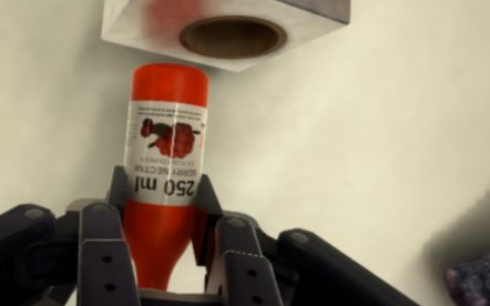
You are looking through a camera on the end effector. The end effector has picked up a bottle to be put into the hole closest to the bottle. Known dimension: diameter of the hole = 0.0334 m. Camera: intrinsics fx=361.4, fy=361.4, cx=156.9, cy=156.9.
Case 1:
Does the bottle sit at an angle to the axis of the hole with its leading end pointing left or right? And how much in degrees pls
Right, 1 deg
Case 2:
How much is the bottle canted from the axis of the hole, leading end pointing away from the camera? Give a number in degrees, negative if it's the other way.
-6
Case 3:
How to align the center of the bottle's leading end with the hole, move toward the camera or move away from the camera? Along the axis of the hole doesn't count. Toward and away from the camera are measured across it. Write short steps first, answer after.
Leading end at [171, 70], hole at [231, 40]
Gap along the axis ≈ 8.3 mm
Pushed straight in, it lands at [173, 50]
Its miss has a component of 12.7 px away from the camera
Scale that way ≈ 1.01 px/mm
Offset = 12.7 / 1.01 = 12.6 mm
Answer: Toward
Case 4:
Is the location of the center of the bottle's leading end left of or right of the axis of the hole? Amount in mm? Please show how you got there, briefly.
Leading end at [171, 70], hole at [231, 40]
Gap along the axis ≈ 8.3 mm
Pushed straight in, it lands at [173, 50]
Its miss has a component of 57.4 px left
Scale that way ≈ 2.56 px/mm
Offset = 57.4 / 2.56 = 22.4 mm
Answer: Left, 22.4 mm
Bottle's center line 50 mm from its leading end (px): [160, 191]
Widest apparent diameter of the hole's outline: 92 px
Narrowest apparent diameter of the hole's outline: 37 px
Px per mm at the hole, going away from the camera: 1.1
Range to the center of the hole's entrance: 14.4 cm
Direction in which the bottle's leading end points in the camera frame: [0.09, -1.00, -0.03]
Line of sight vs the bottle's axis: 78 deg
